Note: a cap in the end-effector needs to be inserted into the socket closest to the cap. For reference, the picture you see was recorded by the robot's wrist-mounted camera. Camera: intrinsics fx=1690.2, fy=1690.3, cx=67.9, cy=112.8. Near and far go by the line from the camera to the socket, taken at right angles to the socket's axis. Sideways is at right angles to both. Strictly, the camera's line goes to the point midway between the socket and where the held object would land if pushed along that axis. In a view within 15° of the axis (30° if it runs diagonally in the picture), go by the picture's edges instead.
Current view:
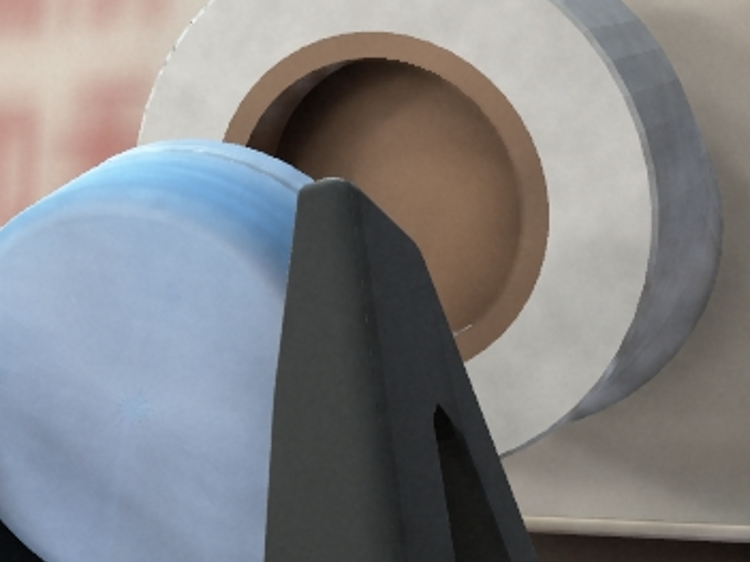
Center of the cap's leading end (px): x=209, y=333
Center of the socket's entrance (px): x=372, y=207
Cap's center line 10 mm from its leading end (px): x=161, y=378
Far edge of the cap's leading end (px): x=50, y=399
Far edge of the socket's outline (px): x=249, y=259
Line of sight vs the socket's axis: 22°
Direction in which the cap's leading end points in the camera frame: [0.41, -0.20, 0.89]
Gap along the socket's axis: 54.0 mm
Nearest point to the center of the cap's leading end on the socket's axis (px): x=127, y=300
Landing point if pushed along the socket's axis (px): x=438, y=229
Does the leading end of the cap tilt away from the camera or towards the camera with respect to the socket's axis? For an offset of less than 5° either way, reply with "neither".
neither
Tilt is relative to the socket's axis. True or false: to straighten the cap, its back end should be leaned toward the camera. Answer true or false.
false
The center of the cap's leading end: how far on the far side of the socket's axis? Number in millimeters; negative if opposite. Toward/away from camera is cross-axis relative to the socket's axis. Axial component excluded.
-5.6
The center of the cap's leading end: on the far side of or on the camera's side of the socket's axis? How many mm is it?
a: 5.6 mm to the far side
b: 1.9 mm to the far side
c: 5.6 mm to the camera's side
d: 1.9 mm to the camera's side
c
